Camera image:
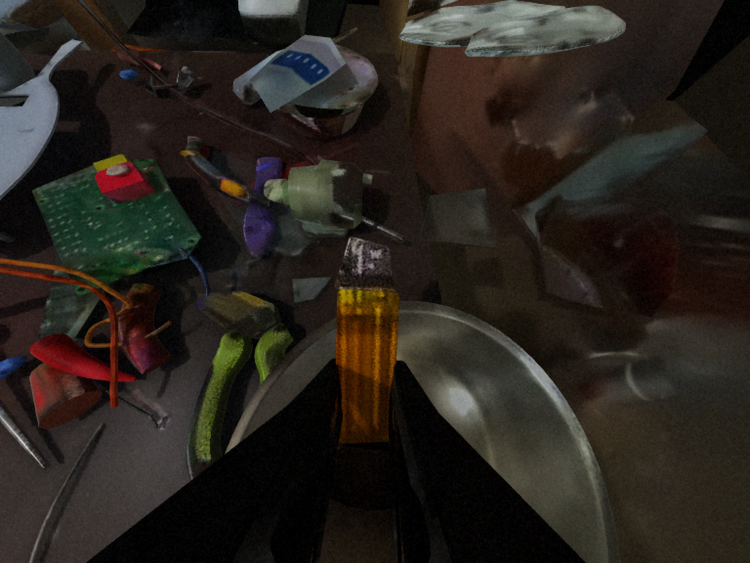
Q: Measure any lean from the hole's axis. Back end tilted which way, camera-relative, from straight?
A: Toward the camera.
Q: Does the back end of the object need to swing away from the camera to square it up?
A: Yes
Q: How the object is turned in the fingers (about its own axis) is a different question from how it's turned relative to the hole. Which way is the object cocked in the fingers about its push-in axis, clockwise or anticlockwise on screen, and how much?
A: anticlockwise, 4.3°
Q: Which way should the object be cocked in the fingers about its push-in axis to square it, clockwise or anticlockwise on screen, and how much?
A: clockwise, 4.3°
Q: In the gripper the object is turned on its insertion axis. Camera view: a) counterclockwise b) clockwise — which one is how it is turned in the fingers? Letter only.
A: a
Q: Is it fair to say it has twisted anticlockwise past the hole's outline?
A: Yes
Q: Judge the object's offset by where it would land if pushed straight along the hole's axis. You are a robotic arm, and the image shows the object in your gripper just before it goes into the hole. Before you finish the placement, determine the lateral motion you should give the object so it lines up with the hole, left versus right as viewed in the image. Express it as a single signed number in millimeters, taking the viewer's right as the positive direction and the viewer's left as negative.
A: +4.1 mm
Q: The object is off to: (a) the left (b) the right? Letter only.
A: a
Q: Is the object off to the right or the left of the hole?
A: It's off to the left.
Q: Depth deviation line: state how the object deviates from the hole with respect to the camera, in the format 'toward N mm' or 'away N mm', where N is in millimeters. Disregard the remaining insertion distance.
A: toward 4.5 mm
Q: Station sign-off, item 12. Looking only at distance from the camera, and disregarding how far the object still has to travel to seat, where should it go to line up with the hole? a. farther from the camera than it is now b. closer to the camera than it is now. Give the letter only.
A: a
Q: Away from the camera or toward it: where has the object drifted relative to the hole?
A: Toward it
